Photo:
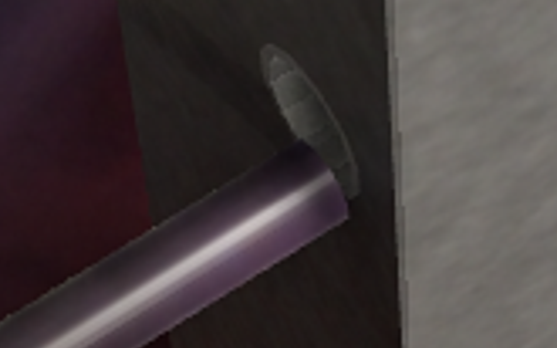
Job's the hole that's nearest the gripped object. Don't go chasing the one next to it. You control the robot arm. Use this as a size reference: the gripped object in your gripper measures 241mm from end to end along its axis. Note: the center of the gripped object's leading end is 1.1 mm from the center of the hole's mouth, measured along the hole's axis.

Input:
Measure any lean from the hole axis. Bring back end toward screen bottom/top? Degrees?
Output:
Toward screen top, 3°
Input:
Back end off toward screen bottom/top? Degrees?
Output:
Toward screen bottom, 3°
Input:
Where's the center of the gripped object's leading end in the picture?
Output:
x=322, y=178
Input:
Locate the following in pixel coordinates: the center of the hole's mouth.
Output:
x=309, y=121
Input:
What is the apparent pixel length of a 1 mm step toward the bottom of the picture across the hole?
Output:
12.0
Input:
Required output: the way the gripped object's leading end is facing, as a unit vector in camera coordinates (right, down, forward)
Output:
[0.82, -0.52, 0.23]
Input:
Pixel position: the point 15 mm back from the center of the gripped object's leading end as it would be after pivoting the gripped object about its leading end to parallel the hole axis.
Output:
x=172, y=267
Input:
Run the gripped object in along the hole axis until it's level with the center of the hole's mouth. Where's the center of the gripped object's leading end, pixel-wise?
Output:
x=333, y=172
